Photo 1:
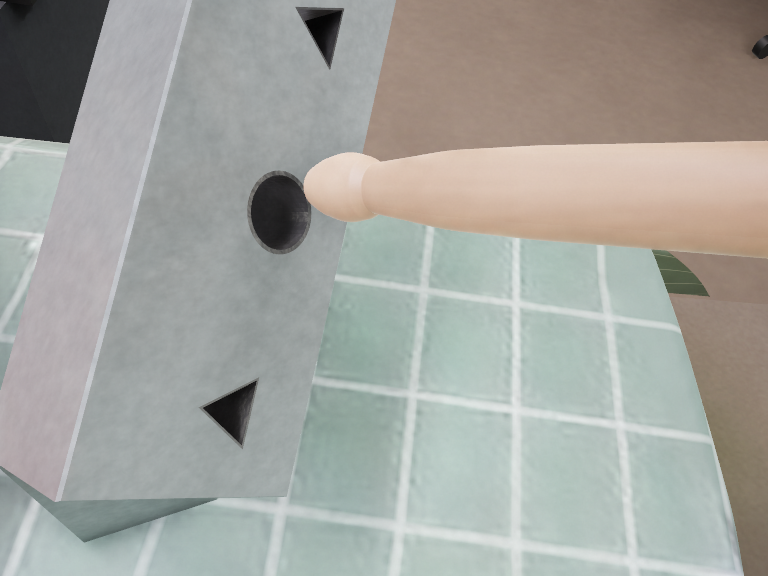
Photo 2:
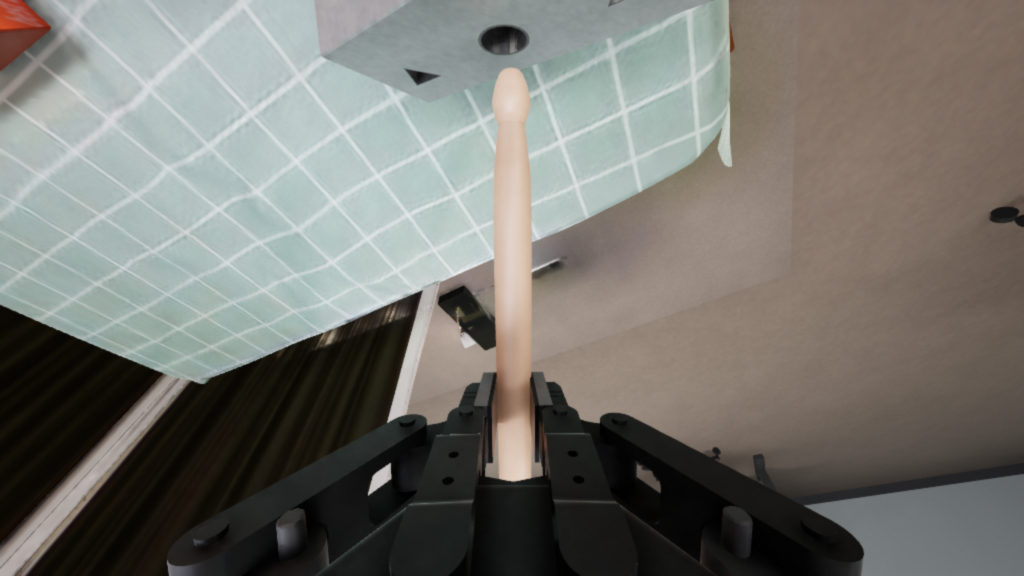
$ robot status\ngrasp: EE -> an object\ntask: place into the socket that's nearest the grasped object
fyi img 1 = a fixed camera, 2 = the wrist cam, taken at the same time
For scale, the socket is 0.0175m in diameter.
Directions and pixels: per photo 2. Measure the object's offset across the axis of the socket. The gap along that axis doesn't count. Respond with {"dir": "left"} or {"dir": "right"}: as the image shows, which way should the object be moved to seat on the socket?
{"dir": "left"}

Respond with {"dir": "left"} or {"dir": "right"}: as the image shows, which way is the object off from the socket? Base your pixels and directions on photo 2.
{"dir": "right"}

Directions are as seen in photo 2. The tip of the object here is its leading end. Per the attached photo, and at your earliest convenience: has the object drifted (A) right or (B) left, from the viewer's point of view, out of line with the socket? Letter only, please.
A

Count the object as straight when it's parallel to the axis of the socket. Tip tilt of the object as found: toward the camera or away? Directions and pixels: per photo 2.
As found, the tip is tilted 3° toward the camera.

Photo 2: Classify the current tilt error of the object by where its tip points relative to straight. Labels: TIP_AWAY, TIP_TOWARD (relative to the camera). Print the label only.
TIP_TOWARD

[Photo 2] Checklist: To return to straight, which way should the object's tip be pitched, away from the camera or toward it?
The tip should be pitched 3° away from the camera.

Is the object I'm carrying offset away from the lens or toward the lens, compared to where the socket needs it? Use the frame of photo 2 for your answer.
It's offset toward the lens.

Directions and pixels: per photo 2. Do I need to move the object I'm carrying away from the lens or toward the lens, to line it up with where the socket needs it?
I need to move it away from the lens.

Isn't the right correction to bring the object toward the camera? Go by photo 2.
No
